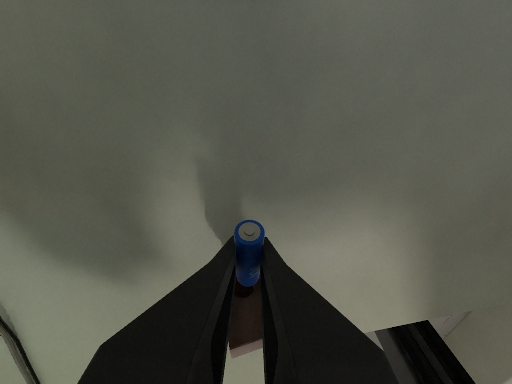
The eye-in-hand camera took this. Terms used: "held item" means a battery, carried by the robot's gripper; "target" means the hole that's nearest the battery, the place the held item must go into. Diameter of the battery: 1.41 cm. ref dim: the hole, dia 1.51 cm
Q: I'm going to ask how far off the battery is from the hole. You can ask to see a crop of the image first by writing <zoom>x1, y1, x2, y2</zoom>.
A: <zoom>210, 210, 320, 320</zoom>
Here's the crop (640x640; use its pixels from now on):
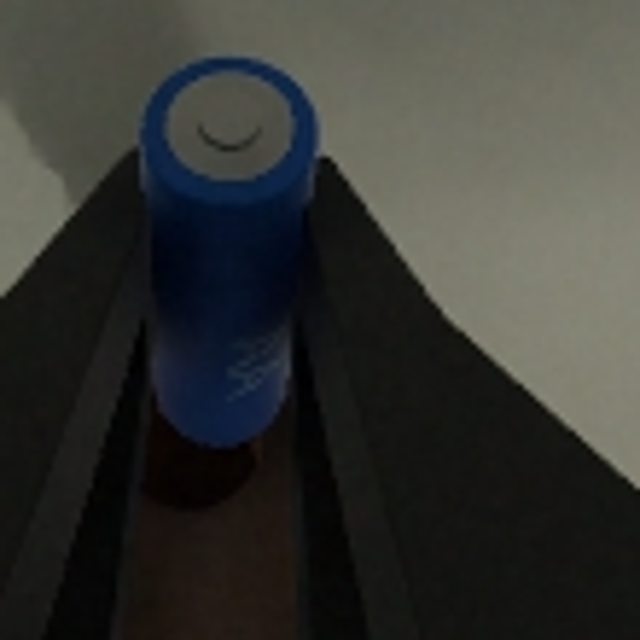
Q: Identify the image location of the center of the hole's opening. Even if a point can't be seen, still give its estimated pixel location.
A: (190, 434)
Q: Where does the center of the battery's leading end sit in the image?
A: (220, 381)
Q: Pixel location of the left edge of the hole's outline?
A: (118, 432)
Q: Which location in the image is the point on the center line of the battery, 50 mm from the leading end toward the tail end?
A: (230, 118)
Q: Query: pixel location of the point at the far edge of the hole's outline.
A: (194, 363)
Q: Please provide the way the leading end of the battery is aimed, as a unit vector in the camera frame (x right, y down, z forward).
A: [-0.04, 0.70, 0.72]
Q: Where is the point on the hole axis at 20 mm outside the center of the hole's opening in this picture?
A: (192, 351)
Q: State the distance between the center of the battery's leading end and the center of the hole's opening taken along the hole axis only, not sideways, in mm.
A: 2 mm
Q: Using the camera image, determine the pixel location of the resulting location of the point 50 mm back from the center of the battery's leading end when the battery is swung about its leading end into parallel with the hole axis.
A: (235, 115)
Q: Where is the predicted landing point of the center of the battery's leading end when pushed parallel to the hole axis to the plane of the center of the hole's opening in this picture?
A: (220, 387)
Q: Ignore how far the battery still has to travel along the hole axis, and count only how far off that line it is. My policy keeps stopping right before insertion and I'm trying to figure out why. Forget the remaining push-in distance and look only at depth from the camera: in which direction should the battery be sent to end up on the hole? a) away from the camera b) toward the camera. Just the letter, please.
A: b
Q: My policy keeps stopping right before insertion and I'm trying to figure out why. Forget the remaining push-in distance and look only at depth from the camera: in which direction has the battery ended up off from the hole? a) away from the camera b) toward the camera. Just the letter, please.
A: a
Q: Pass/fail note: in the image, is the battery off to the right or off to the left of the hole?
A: Off to the right
